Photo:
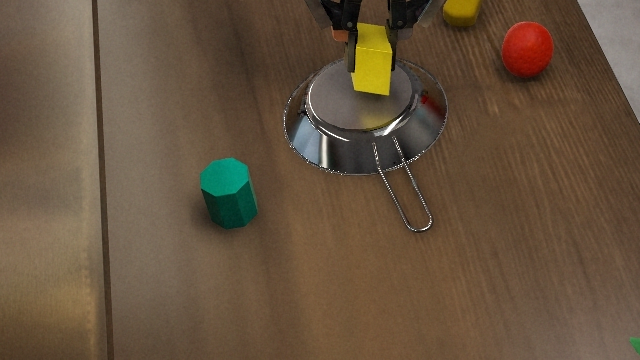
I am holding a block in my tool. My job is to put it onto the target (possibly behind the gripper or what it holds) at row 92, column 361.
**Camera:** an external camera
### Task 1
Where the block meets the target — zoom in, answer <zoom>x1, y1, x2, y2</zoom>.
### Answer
<zoom>260, 0, 500, 240</zoom>
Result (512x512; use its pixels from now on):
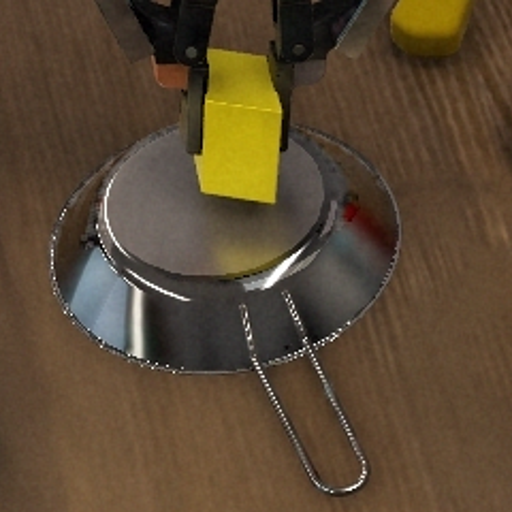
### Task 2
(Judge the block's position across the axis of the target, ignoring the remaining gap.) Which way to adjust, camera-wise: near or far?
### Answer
Near.
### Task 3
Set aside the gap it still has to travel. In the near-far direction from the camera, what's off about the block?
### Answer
It's too far from the camera.
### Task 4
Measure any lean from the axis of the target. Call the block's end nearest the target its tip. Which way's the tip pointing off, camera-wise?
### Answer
Toward the camera.
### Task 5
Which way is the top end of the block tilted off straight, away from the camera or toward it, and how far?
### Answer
Away from the camera, 10 degrees
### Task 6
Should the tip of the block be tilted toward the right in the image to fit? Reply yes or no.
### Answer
yes
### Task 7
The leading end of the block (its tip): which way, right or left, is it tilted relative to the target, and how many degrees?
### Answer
Left, 10°
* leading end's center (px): (231, 170)
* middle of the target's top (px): (217, 196)
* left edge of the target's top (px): (98, 214)
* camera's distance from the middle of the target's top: 91.3 cm
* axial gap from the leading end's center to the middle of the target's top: 10 mm
